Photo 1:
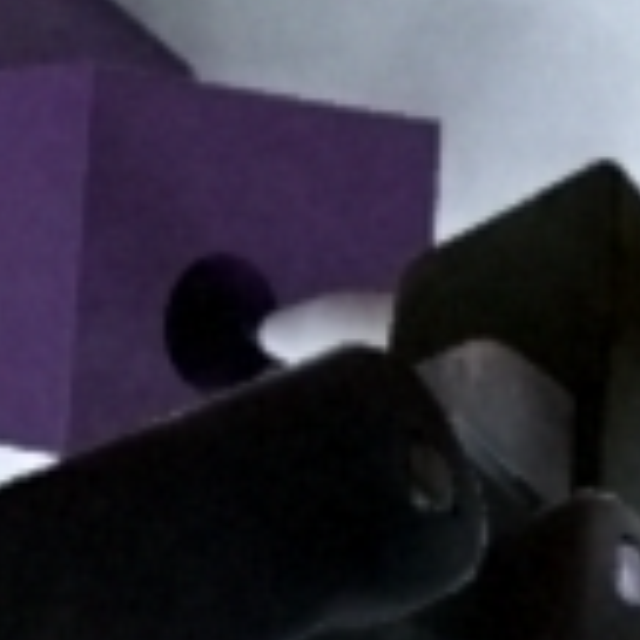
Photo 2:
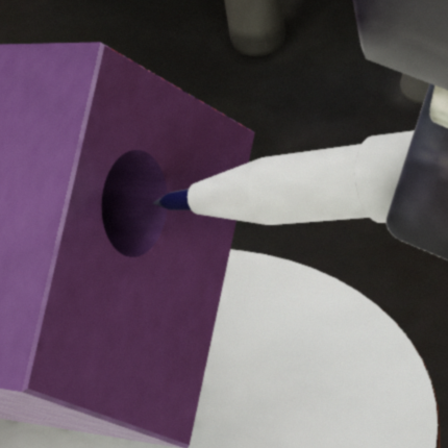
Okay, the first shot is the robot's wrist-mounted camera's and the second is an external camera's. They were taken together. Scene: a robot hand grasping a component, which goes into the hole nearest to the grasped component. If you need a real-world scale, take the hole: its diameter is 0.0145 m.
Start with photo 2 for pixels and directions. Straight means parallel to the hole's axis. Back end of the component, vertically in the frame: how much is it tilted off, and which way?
8°, up
